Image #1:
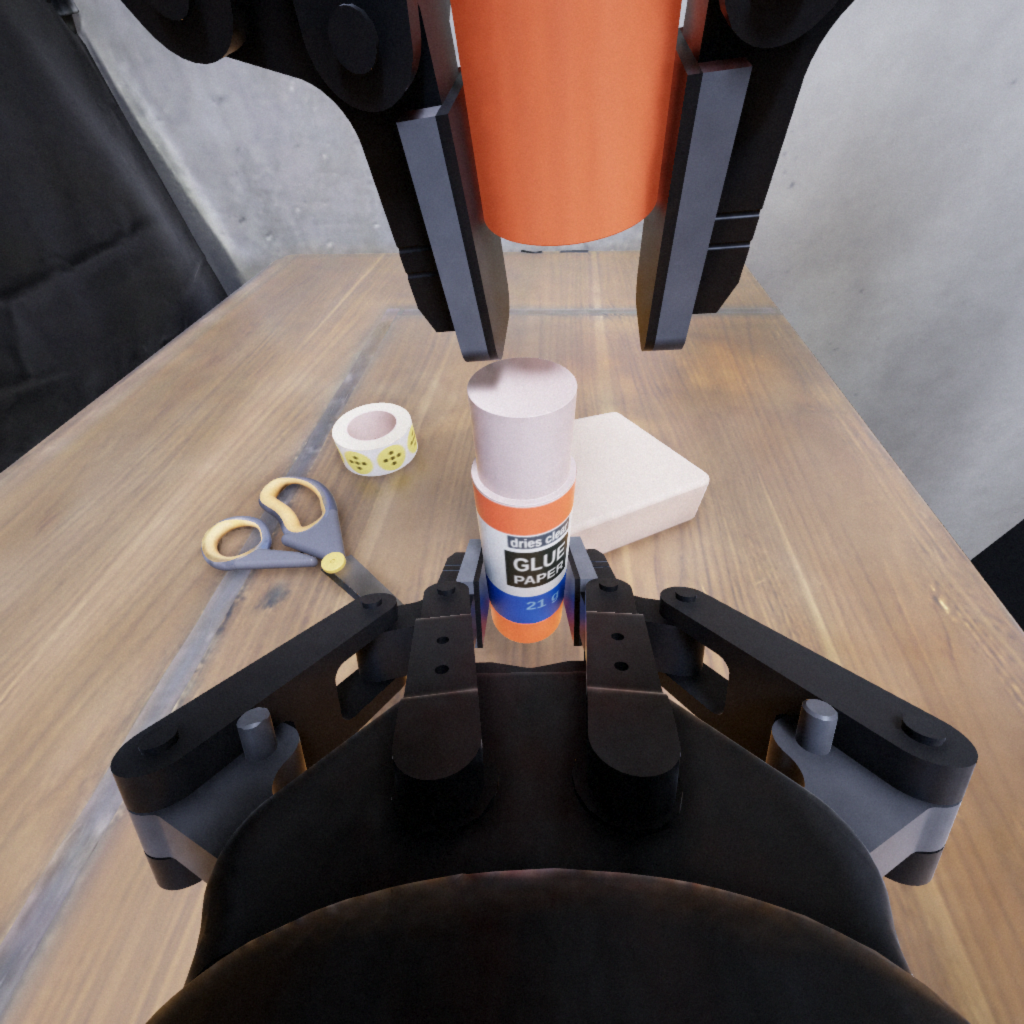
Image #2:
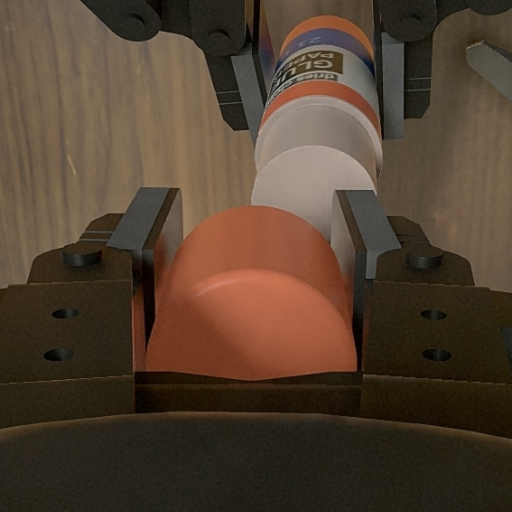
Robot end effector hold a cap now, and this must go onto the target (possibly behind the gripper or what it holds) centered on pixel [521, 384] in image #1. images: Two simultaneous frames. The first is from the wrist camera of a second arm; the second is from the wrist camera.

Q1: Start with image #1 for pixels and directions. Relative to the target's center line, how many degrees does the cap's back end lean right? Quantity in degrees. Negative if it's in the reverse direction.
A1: -5

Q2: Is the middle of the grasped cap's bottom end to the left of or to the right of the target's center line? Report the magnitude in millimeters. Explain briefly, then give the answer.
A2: Leading end at [568, 203], target at [521, 384]
Gap along the axis ≈ 32.4 mm
Pushed straight on, it lands at [558, 385]
Its miss has a component of 36.9 px right
Scale that way ≈ 4.65 px/mm
Offset = 36.9 / 4.65 = 7.9 mm
Final answer: right, 7.9 mm

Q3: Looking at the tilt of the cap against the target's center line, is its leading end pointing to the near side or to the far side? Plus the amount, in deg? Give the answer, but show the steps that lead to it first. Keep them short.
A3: If it were straight, the cap would be seen about 78° from end-on
It's seen about 69° from end-on
Its back end leans 78 - 69 = 9° to the near side, so its leading end points to the far side
Final answer: far side, 9°

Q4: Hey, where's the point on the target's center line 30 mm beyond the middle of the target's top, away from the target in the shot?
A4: [518, 221]

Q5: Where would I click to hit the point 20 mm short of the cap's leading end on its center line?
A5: [564, 12]

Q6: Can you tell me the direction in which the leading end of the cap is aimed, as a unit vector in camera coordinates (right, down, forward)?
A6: [0.13, 0.56, 0.82]

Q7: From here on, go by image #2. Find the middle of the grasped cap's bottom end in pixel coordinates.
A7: [255, 288]

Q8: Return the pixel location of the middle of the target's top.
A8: [314, 205]

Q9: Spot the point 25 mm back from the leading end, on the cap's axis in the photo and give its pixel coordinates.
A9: [252, 359]

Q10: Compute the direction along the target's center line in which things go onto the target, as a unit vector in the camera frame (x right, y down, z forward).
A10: [0.03, -0.47, 0.88]

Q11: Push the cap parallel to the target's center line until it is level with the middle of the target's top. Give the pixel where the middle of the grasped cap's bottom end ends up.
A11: [272, 203]

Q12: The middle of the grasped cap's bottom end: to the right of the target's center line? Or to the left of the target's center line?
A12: left

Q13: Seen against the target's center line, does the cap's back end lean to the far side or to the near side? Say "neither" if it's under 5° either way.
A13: near side

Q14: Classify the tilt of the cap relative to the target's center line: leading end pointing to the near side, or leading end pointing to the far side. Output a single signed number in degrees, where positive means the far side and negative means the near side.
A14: 9
